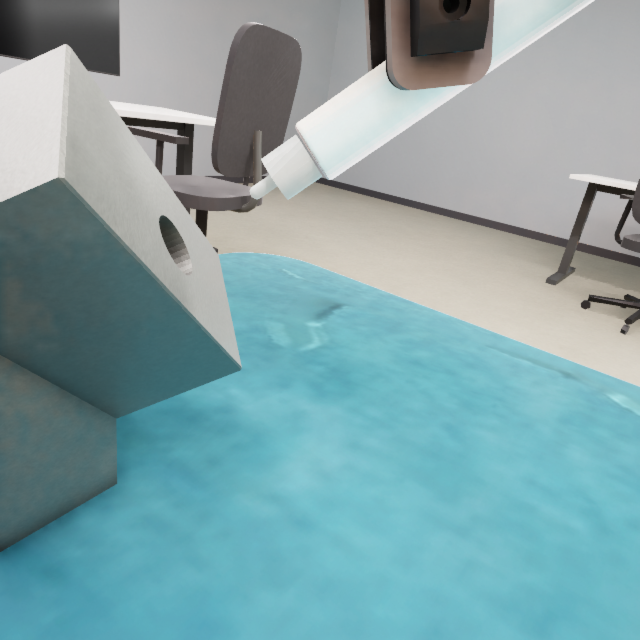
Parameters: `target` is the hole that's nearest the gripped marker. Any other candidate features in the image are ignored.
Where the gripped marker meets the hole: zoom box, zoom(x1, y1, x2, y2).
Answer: zoom(70, 0, 450, 380)
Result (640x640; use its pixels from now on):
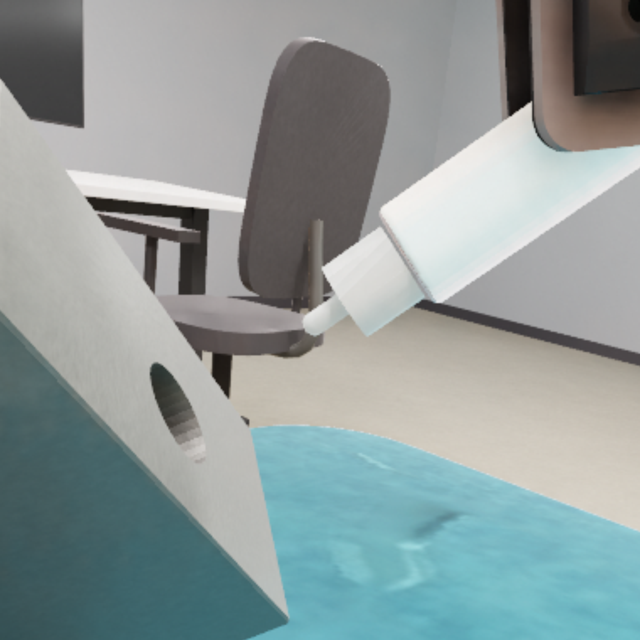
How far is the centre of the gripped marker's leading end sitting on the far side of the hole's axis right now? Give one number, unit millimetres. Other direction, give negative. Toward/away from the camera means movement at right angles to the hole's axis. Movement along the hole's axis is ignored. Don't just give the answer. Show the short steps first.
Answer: Leading end at [305, 330], hole at [179, 413]
Gap along the axis ≈ 24.1 mm
Pushed straight in, it lands at [164, 388]
Its miss has a component of 2.8 px toward the camera
Scale that way ≈ 1.8 px/mm
Offset = 2.8 / 1.8 = 1.6 mm
Answer: -1.6
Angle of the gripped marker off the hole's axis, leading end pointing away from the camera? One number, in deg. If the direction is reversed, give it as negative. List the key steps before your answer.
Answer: If it were straight, the gripped marker would be seen about 84° from end-on
It's seen about 83° from end-on
Its back end leans 84 - 83 = 1° toward the camera, so its leading end points away from the camera
Answer: +1
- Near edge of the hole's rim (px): [164, 421]
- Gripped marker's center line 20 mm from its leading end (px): [413, 255]
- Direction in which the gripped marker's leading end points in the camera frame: [-0.84, 0.53, 0.15]
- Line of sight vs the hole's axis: 74°
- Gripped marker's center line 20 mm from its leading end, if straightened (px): [425, 279]
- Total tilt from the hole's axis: 12°
